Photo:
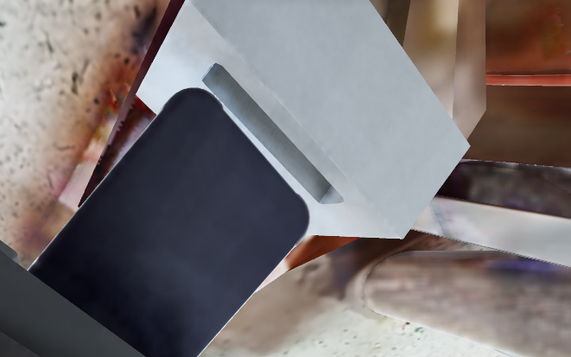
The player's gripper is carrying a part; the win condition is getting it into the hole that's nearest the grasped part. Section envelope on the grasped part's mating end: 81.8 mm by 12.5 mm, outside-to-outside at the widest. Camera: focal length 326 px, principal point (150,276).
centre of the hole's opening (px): (275,142)
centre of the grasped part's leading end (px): (258,152)
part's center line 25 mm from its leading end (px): (218,198)
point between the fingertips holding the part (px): (94,344)
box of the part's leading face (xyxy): [197, 83, 314, 207]
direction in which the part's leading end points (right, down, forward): [0.65, -0.76, -0.04]
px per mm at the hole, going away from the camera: 1.3
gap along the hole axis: 15 mm
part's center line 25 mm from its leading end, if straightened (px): (222,200)
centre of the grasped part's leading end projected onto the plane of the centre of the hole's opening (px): (279,124)
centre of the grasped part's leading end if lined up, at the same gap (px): (256,168)

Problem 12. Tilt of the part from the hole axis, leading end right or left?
right

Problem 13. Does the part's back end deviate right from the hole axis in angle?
no

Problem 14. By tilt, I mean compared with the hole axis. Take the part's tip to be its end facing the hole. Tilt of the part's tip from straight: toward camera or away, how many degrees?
Toward, 3°

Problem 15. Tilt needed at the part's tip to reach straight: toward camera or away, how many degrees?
Away, 3°

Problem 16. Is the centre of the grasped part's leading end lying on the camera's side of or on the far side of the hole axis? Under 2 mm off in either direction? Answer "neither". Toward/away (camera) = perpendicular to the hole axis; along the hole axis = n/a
camera's side

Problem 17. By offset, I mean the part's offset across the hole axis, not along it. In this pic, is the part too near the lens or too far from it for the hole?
Too near
